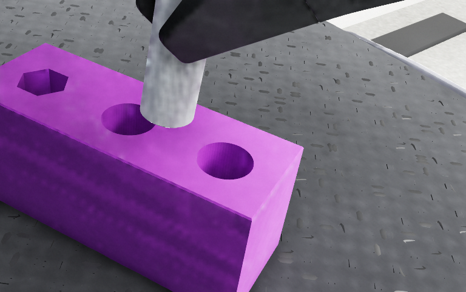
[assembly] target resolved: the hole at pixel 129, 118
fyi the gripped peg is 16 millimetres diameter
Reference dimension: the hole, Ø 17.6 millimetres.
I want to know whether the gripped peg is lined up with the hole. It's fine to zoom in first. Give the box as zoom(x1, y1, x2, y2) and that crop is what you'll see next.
zoom(50, 30, 280, 260)
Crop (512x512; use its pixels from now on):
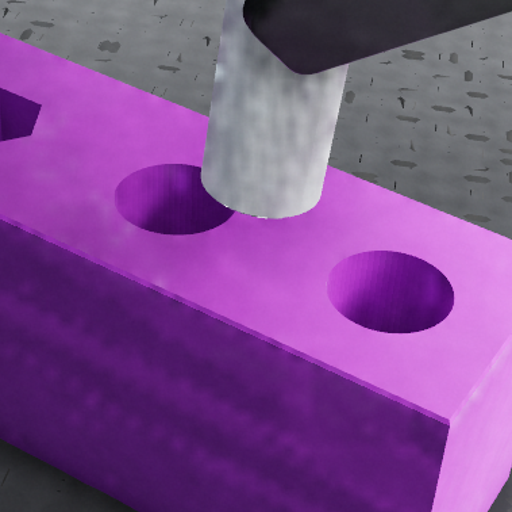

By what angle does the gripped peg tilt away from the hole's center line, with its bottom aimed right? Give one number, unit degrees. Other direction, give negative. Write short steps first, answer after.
Bottom at [260, 185]
10 mm back along its center line: [272, 121]
If it were straight, that would be at [265, 121]
The difference has a component of 7.2 px right
At about 7.84 px/mm, that's 7.2 / 7.84 = 0.9 mm
Its upper end leans asin(0.9 / 10) = 5° that way, so its bottom points left
=> -5

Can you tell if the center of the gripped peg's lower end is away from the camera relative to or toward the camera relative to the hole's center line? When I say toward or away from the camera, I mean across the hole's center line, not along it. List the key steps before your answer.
Bottom at [260, 185], hole at [176, 198]
Gap along the axis ≈ 10.7 mm
Pushed straight in, it lands at [256, 249]
Its miss has a component of 47.7 px toward the camera
Scale that way ≈ 4.24 px/mm
Offset = 47.7 / 4.24 = 11.2 mm
=> Toward

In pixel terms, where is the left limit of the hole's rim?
[113, 194]

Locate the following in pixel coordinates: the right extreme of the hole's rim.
[237, 201]

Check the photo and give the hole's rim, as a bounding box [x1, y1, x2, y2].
[113, 163, 237, 235]
